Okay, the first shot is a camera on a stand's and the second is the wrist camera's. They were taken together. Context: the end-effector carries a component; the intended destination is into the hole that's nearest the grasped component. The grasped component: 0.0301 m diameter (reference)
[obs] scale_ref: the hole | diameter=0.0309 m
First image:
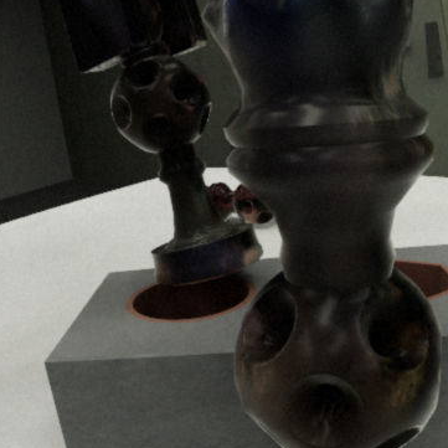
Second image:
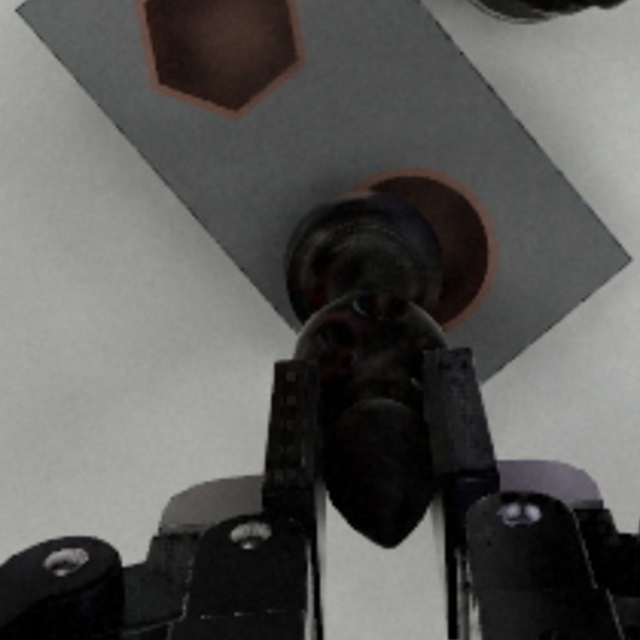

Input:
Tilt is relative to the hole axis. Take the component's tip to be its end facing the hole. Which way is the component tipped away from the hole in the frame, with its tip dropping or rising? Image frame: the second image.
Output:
rising
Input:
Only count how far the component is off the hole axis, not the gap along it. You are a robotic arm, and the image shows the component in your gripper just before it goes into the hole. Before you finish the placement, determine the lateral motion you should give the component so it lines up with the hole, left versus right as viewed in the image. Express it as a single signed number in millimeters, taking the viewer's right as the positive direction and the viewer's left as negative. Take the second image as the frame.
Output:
+9.0 mm
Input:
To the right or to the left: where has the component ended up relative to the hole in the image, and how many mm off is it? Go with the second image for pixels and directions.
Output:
To the left, 9.0 mm
